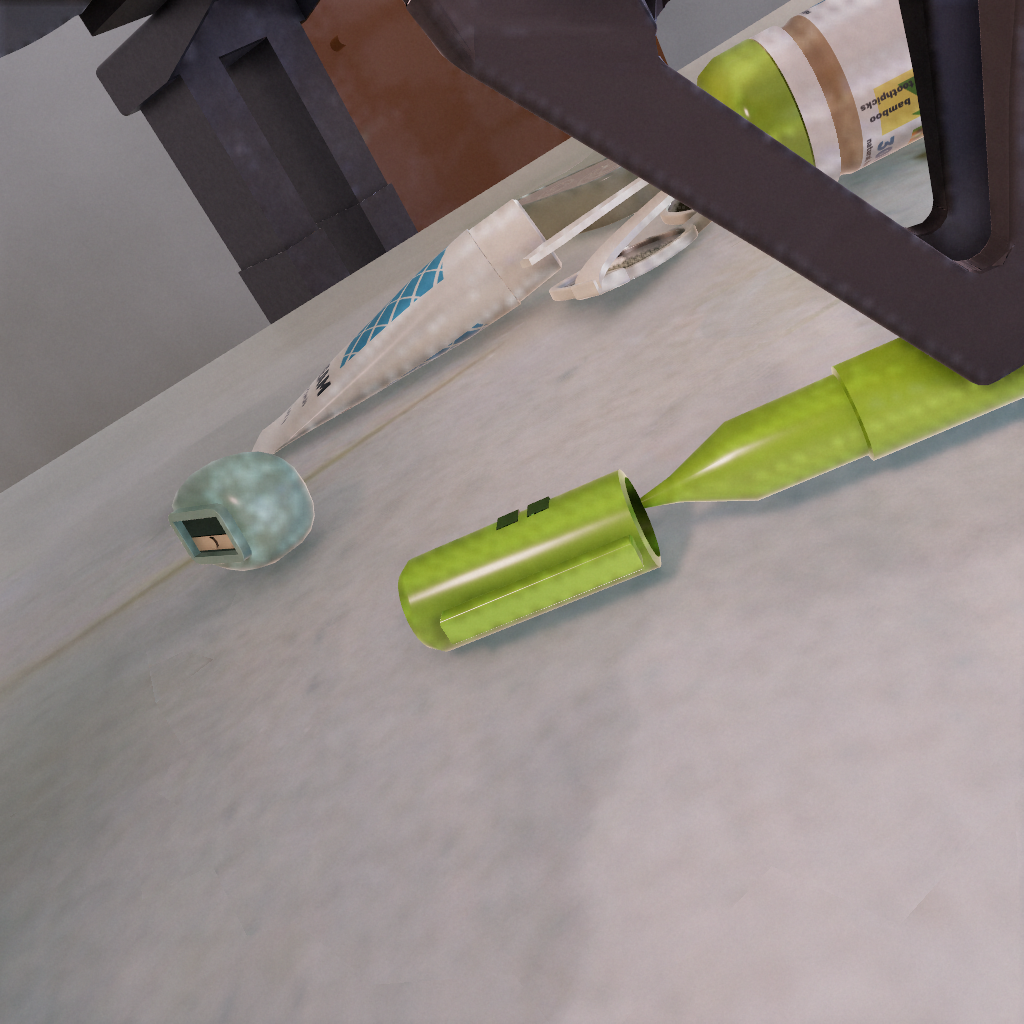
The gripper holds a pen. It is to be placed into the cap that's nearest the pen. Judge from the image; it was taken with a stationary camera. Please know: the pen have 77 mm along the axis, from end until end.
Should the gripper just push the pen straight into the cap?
Yes. It's lined up and straight, so guide it straight in.
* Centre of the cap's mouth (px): (642,516)
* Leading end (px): (642,503)
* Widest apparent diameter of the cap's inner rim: 86 px
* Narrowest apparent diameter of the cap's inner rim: 11 px
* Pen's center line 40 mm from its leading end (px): (918,385)
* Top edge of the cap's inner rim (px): (625,476)
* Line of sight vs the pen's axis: 83 degrees
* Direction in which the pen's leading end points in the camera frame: [-0.89, 0.39, 0.25]
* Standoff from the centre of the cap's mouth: 0.9 mm
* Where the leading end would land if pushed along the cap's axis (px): (636,505)
